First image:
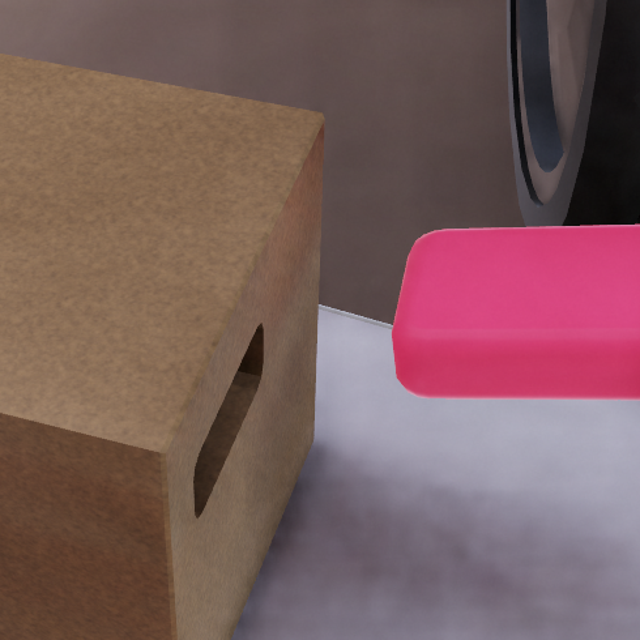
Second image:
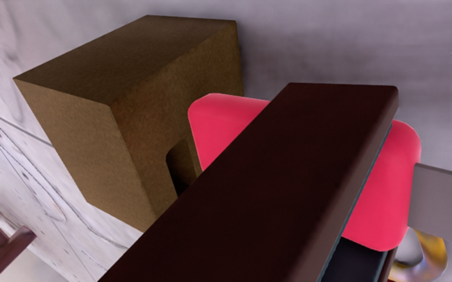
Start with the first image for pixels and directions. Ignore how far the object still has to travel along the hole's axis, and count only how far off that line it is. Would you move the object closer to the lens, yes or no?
Yes

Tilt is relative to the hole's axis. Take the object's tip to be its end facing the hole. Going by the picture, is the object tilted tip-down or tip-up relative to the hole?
tip-down

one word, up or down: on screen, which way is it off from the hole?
up

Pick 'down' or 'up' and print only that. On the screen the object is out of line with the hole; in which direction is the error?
up

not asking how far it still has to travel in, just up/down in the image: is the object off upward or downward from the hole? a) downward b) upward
b
